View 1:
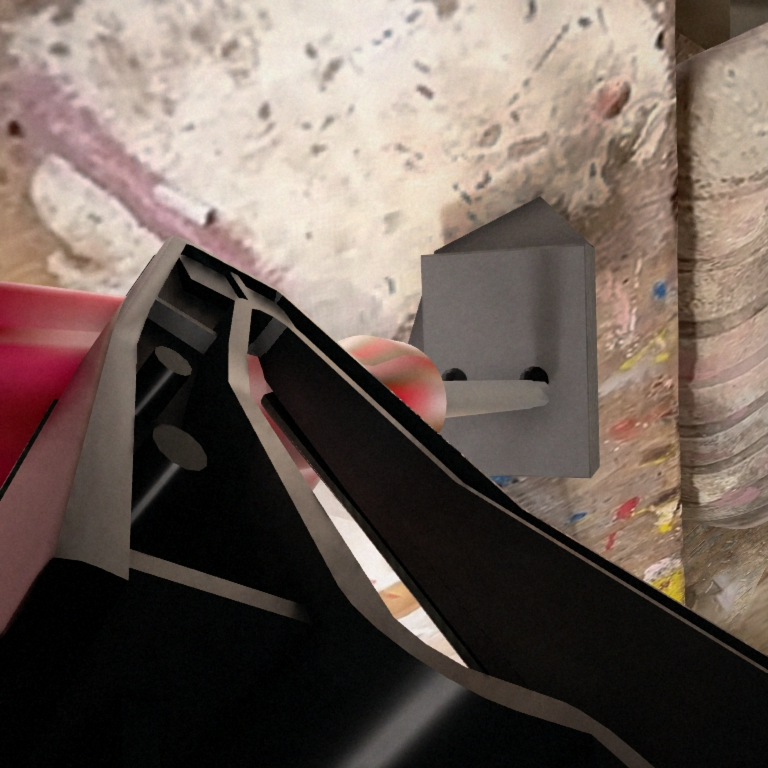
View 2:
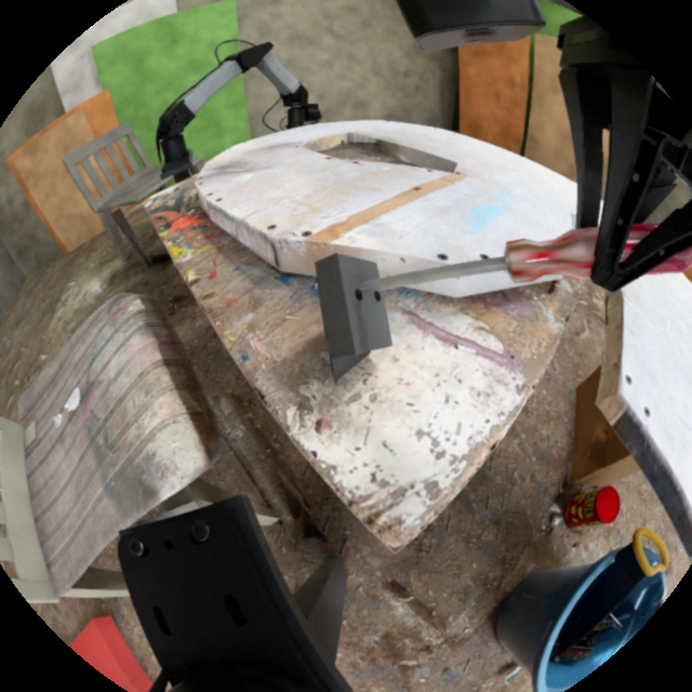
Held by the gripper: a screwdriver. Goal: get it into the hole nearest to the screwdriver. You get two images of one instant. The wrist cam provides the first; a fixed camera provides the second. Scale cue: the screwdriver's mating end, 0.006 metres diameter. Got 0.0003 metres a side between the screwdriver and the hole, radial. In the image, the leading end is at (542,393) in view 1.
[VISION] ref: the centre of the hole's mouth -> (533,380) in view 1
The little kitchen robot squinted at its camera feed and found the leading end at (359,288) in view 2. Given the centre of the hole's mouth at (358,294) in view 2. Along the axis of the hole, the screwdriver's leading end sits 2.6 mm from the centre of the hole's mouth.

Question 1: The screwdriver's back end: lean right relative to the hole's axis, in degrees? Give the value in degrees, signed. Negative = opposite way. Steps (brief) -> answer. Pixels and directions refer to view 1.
Leading end at (542,393)
50 mm back along its center line: (454,398)
If it were straight, that would be at (484,420)
The difference has a component of 30.4 px left
At about 5.84 px/mm, that's 30.4 / 5.84 = 5.2 mm
Its back end leans asin(5.2 / 50) = 6° that way, so its leading end points right
So: -6

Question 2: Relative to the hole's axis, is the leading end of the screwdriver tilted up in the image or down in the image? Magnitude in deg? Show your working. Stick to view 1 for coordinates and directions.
Leading end at (542,393)
50 mm back along its center line: (454,398)
If it were straight, that would be at (484,420)
The difference has a component of 20.0 px up in the image
At about 5.99 px/mm, that's 20.0 / 5.99 = 3.3 mm
Its back end leans asin(3.3 / 50) = 4° that way, so its leading end points down in the image
So: down, 4 degrees

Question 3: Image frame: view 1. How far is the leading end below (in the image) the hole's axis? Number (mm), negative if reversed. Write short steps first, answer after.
Leading end at (542,393), hole at (533,380)
Gap along the axis ≈ 2.6 mm
Pushed straight in, it lands at (545,392)
Its miss has a component of 10.9 px down in the image
Scale that way ≈ 4.48 px/mm
Offset = 10.9 / 4.48 = 2.4 mm
So: 2.4
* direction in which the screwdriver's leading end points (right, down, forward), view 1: [0.46, -0.01, 0.89]
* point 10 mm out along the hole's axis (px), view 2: (374,290)
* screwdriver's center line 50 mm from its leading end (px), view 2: (457,270)
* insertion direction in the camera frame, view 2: [-0.77, 0.14, 0.62]
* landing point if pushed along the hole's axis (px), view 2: (355,289)
